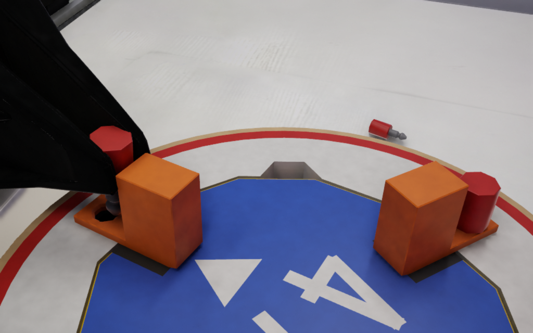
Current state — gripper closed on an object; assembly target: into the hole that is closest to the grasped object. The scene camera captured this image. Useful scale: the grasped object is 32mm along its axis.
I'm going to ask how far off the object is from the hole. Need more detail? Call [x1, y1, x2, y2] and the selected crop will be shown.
[50, 140, 180, 270]
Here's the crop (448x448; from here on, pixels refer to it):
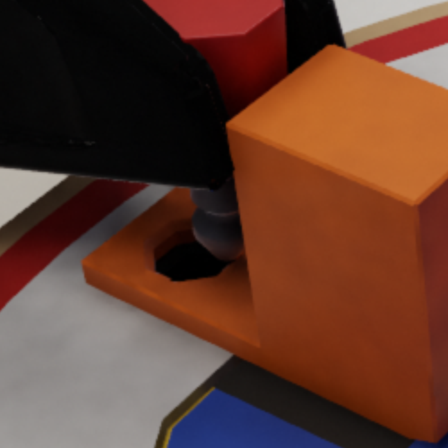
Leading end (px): [227, 253]
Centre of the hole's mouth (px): [193, 247]
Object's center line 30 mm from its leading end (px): [210, 5]
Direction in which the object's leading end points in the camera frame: [-0.11, 0.76, 0.64]
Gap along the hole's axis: 1.4 mm
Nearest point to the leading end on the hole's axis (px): [191, 236]
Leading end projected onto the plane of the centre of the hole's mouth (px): [229, 264]

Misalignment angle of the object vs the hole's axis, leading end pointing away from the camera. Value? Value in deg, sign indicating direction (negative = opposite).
4.4

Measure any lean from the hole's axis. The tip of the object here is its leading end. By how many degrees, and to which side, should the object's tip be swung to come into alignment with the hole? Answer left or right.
3.9 degrees, right

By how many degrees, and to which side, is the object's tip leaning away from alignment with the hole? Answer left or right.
3.9 degrees, left

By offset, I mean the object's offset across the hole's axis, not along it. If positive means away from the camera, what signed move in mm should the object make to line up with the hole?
+3.4 mm

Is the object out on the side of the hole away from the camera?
No
